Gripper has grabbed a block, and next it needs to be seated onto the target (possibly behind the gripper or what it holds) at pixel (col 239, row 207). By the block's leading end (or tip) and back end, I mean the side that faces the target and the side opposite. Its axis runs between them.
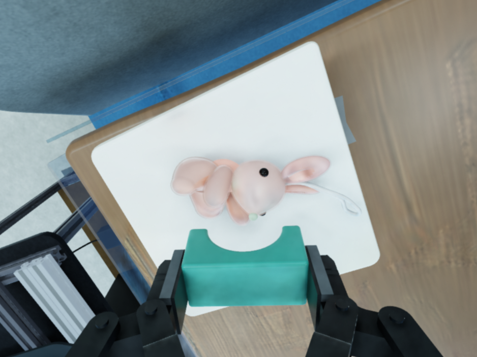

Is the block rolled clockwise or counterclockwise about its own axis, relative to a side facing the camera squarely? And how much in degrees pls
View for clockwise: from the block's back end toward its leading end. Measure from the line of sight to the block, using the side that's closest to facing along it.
Counterclockwise, 2°

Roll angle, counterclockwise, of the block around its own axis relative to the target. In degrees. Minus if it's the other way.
-19

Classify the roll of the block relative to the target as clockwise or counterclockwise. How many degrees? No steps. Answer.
Clockwise, 19°

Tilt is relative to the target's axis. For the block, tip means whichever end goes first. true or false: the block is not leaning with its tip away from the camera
true

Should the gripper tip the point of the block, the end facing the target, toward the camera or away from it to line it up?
Away from it

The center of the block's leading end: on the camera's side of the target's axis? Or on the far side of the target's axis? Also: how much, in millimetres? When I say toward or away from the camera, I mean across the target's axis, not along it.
Far side, 8.5 mm

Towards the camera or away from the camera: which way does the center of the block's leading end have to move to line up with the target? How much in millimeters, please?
Towards, 8.5 mm

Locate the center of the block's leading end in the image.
(245, 246)

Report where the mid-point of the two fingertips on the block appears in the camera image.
(245, 263)

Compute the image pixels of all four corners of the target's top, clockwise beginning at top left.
(80, 145), (317, 39), (383, 263), (188, 320)

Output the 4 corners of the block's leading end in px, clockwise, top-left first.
(189, 227), (299, 223), (297, 264), (196, 266)

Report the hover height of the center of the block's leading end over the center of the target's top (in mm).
32.0 mm

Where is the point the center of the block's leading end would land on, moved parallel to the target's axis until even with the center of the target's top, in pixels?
(245, 219)

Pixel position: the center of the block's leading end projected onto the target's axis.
(238, 233)
